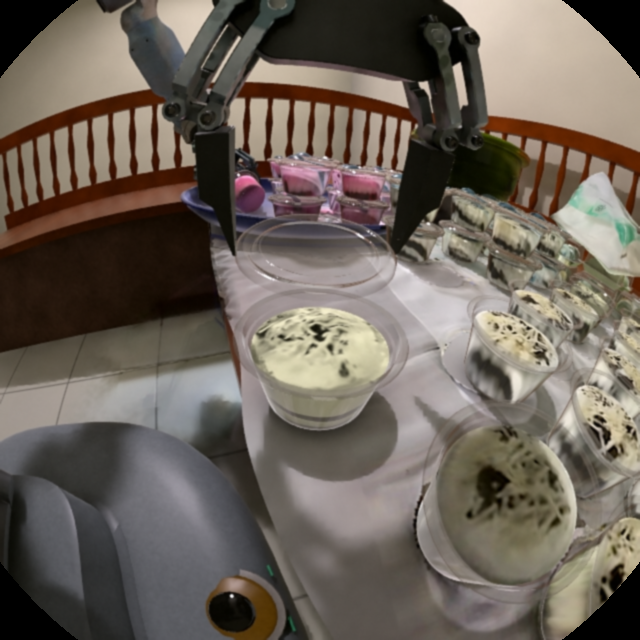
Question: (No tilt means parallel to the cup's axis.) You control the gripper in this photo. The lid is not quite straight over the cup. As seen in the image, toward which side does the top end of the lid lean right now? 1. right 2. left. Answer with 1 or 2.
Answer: 1
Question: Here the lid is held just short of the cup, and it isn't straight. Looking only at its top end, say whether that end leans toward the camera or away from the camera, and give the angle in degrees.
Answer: Toward the camera, 9°
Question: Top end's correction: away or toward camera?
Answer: away
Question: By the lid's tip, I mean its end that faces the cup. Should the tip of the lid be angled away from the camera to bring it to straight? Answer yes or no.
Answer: no
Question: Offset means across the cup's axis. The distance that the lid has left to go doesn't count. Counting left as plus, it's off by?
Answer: 6 mm
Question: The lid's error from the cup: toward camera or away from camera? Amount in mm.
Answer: Away from camera, 31 mm.
